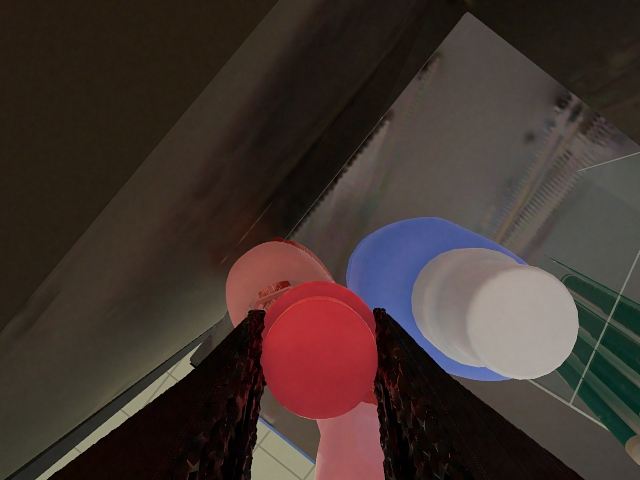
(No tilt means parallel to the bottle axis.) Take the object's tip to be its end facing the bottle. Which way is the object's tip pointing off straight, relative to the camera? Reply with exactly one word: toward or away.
away

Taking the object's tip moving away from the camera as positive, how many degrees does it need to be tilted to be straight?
-5°

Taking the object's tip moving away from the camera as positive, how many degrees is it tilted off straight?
5°

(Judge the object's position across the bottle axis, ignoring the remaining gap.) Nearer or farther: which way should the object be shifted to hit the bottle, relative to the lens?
Farther

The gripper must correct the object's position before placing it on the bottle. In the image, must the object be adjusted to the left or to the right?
To the left

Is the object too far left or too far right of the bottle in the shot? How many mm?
Right, 10 mm

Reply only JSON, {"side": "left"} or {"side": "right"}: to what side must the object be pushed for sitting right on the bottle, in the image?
{"side": "left"}
